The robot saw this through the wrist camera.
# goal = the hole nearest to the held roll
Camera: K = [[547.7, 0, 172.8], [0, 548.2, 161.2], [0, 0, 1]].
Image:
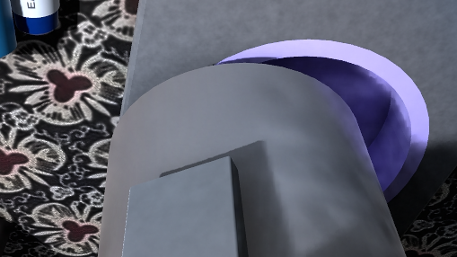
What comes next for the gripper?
Tilt the held roll's rear end 4 degrees closer to the camera, pivoting on its leading end. Move the held roll 17.3 mm right and 10.1 mm farther from the camera. Then push it straight in.
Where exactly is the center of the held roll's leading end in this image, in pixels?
(233, 162)
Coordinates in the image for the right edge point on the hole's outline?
(411, 138)
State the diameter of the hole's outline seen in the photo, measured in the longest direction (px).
246
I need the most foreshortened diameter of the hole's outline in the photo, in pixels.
173
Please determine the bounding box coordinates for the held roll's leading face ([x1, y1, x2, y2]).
[109, 61, 360, 234]
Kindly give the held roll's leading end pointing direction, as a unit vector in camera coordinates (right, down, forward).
[-0.01, -0.74, 0.68]
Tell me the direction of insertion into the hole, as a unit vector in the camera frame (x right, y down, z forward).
[0.00, -0.69, 0.73]
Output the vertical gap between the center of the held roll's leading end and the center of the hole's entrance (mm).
8.4
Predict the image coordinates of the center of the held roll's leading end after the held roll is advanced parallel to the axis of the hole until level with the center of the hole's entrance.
(231, 144)
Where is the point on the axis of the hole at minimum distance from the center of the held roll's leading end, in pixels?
(291, 175)
